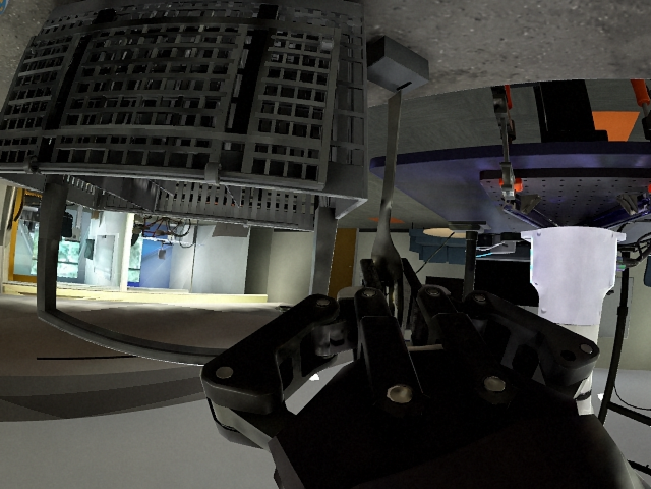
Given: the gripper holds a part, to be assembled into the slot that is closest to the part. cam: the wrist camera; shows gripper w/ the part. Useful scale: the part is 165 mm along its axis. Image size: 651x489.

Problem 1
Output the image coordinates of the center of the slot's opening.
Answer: (403, 86)
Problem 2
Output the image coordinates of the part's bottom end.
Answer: (395, 94)
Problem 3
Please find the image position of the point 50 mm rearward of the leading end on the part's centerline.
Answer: (394, 147)
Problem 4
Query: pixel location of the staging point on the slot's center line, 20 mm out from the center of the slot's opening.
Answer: (403, 110)
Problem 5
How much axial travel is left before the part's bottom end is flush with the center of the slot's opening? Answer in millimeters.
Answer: 3.9 mm
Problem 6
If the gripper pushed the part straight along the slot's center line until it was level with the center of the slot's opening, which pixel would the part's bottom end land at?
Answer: (395, 90)
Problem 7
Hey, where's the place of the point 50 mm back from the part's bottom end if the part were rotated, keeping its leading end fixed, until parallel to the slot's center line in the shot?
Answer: (393, 159)
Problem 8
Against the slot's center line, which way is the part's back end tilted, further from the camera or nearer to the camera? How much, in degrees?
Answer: Nearer, 18°
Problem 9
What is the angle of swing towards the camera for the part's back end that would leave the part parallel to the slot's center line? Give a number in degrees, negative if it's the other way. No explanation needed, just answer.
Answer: -18
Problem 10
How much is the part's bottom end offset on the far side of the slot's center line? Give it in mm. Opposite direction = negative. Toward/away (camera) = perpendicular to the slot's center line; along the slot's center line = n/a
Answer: 6.0
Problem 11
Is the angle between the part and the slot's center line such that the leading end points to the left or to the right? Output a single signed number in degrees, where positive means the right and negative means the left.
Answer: -1
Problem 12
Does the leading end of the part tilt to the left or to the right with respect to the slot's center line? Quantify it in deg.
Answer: Left, 1°
